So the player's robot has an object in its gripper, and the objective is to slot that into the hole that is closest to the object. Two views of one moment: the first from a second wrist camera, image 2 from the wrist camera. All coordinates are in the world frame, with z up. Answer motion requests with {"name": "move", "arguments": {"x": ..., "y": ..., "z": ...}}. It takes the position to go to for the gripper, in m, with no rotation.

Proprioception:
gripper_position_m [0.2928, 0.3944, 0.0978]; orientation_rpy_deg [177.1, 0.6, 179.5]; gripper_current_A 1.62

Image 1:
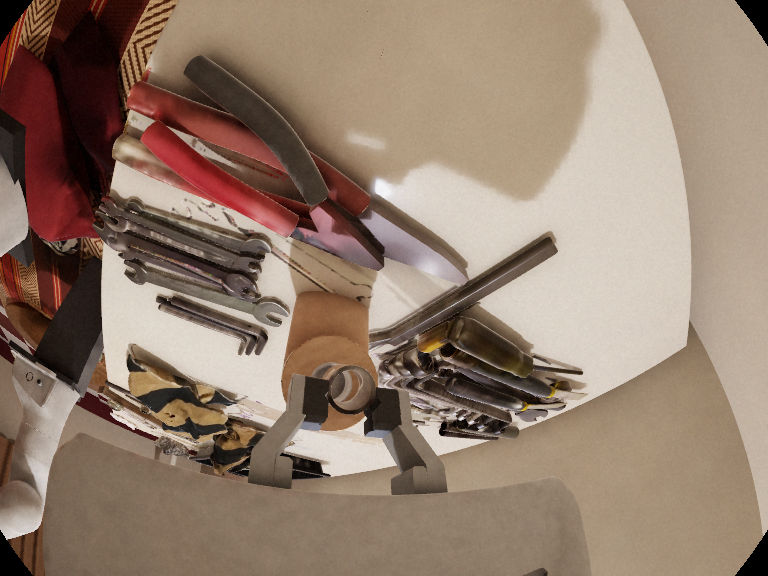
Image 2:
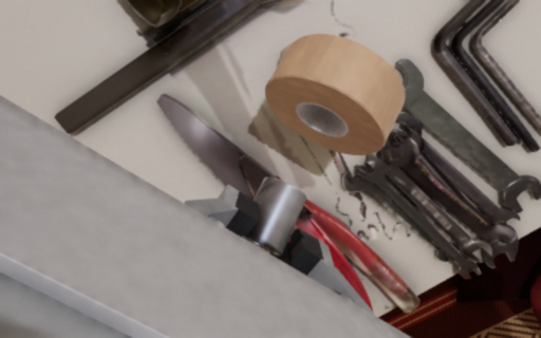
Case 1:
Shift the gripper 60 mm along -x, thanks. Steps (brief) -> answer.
Now at [0.2928, 0.3944, 0.0978]
Move by [-0.0600, 0.0000, 0.0000]
x: 0.2928 - 0.0600 = 0.2328
y: 0.3944 + 0.0000 = 0.3944
z: 0.0978 + 0.0000 = 0.0978
Answer: {"name": "move", "arguments": {"x": 0.2328, "y": 0.3944, "z": 0.0978}}
